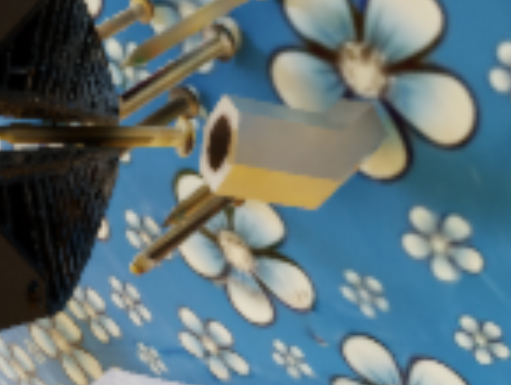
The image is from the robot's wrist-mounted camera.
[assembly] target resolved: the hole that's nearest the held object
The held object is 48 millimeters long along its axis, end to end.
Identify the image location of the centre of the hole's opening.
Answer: [218, 143]

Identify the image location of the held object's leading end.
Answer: [192, 137]

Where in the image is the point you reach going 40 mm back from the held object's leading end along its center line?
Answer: [19, 133]

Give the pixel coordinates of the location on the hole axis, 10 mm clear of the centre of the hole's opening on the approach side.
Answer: [179, 135]

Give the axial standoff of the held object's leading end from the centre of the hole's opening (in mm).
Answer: 7.8 mm

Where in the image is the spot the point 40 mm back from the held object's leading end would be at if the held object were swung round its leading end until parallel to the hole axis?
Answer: [23, 102]

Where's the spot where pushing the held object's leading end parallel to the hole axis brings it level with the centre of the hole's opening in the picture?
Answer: [223, 143]

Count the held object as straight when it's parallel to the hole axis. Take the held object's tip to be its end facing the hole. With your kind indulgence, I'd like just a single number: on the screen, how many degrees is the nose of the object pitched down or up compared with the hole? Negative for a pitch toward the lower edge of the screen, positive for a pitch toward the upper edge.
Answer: +9°

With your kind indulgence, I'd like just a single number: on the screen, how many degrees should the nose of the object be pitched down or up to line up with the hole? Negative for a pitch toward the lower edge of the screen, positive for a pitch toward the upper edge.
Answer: -9°
